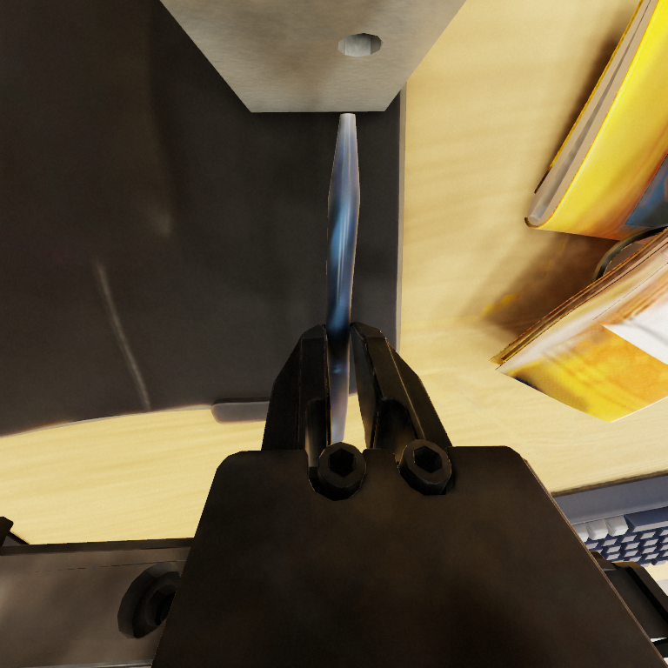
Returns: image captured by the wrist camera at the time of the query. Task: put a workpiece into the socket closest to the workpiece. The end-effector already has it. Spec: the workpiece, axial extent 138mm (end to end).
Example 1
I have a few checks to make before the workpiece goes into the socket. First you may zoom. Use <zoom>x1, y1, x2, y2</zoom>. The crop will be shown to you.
<zoom>240, 30, 520, 310</zoom>
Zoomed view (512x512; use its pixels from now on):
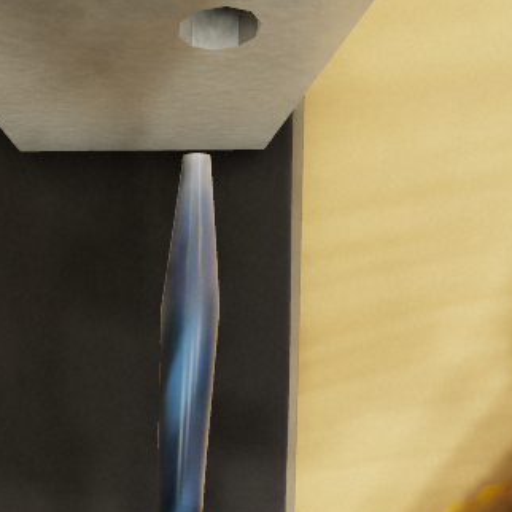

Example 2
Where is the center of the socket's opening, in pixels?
x=219, y=29

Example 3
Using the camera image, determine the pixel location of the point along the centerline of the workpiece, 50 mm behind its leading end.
x=186, y=476

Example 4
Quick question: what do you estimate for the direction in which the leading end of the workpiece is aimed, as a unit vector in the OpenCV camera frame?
[0.01, -0.84, -0.55]

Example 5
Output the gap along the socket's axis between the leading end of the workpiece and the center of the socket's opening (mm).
12.8 mm

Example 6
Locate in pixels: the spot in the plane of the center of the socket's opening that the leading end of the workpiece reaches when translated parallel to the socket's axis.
x=197, y=31

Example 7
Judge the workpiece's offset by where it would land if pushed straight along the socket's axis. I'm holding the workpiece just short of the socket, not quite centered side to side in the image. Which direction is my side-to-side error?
Leftward.

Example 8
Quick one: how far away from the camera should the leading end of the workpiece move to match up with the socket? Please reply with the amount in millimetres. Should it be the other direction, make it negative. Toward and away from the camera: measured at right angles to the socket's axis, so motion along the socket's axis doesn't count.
0.0

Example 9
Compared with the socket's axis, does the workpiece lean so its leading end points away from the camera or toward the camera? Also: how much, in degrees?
toward, 5 degrees

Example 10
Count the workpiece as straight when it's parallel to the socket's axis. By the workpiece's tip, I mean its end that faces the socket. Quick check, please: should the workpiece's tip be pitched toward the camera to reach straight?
No

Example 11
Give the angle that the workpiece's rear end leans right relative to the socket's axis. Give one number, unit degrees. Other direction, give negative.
-2
